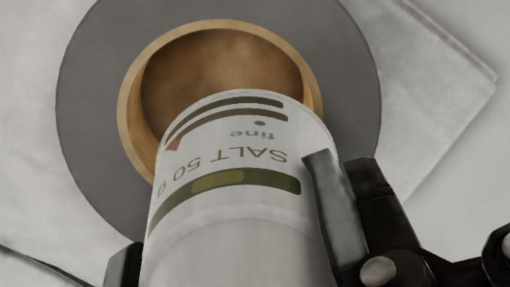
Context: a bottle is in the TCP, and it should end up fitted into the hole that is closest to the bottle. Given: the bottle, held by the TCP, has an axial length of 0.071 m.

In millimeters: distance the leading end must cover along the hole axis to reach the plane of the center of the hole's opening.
Unclear from nearly end-on: probably 5 to 24 mm. A side view would help.
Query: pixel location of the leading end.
[247, 168]
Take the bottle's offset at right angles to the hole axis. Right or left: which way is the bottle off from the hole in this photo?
It's off to the right.
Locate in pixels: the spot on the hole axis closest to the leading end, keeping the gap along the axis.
[219, 132]
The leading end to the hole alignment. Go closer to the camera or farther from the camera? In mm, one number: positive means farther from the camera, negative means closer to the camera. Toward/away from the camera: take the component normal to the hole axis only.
-9.4
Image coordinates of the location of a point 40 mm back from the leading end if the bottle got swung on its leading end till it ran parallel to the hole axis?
[251, 233]
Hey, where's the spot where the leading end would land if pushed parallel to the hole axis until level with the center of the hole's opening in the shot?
[246, 150]
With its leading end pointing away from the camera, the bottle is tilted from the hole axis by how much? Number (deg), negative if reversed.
-9
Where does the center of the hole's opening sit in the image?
[220, 117]
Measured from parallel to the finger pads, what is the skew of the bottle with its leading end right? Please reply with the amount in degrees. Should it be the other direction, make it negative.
0
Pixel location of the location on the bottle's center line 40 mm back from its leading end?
[249, 261]
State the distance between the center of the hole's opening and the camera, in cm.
17.9 cm
